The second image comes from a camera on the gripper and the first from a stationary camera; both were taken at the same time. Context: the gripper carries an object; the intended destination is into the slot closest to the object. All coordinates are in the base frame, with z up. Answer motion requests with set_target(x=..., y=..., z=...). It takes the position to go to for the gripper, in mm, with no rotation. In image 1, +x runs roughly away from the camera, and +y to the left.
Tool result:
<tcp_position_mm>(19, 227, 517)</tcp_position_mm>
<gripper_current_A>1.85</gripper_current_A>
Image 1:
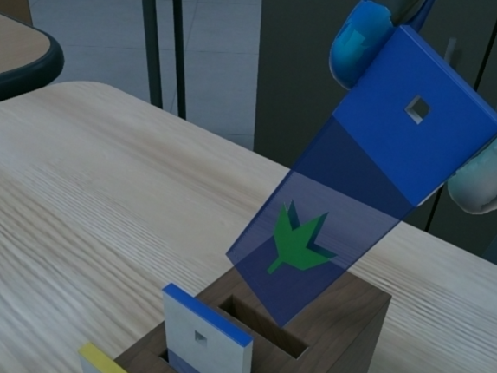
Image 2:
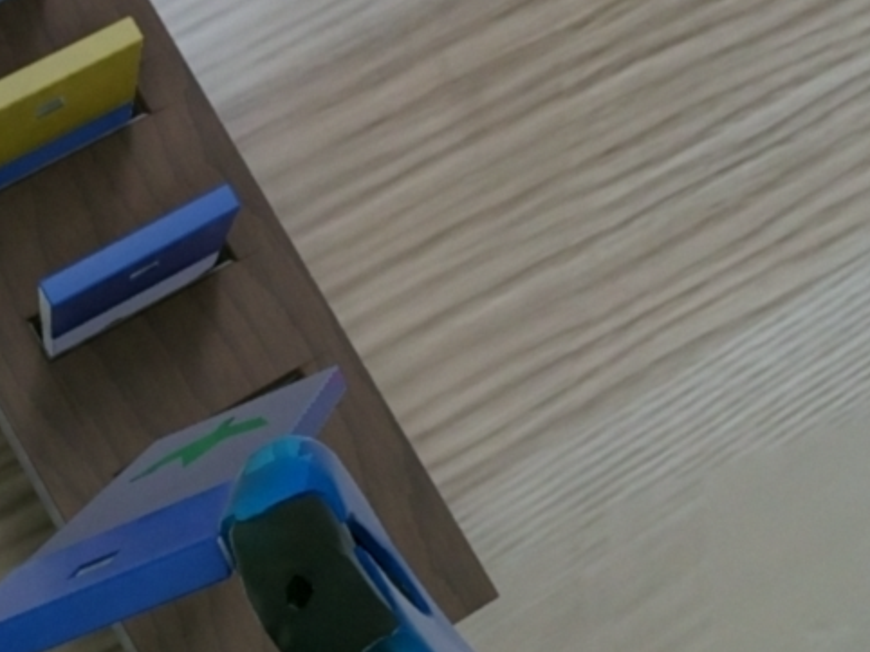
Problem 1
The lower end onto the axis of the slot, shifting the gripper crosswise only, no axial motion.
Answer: set_target(x=18, y=224, z=517)

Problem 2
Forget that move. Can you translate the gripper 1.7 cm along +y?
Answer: set_target(x=19, y=244, z=517)

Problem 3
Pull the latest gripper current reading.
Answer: 1.85 A
